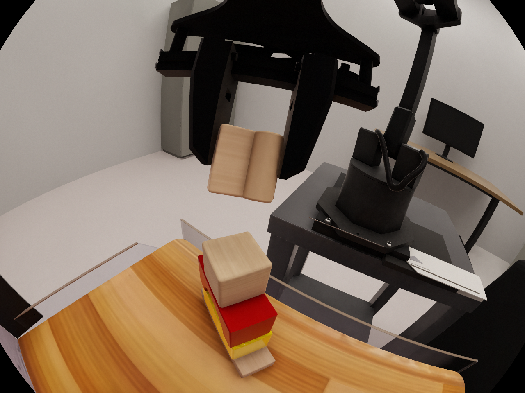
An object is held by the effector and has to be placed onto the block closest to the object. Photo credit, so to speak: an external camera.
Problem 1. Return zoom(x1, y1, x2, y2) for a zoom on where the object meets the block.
zoom(150, 70, 360, 280)
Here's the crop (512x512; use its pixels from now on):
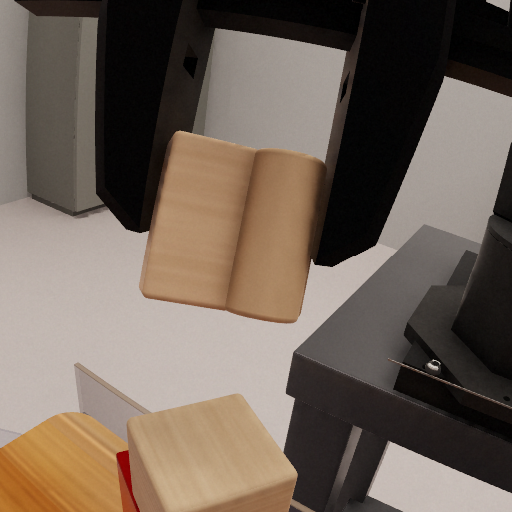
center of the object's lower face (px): (221, 305)
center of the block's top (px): (209, 444)
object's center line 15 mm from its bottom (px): (237, 220)
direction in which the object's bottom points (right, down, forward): [-0.19, 0.98, 0.08]
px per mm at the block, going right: 4.7
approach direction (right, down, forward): [-0.14, 0.86, 0.50]
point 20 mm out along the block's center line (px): (215, 371)
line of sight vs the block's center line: 44°
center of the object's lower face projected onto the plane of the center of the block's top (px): (209, 443)
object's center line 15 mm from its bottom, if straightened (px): (229, 225)
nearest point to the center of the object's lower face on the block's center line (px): (221, 306)
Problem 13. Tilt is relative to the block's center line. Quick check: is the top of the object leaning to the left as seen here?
No.
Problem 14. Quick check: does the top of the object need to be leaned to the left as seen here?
Yes.
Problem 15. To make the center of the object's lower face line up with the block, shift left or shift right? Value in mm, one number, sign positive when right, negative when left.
0.0
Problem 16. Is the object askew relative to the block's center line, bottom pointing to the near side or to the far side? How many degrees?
25° to the near side
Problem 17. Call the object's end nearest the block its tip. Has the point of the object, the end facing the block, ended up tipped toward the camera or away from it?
Toward the camera
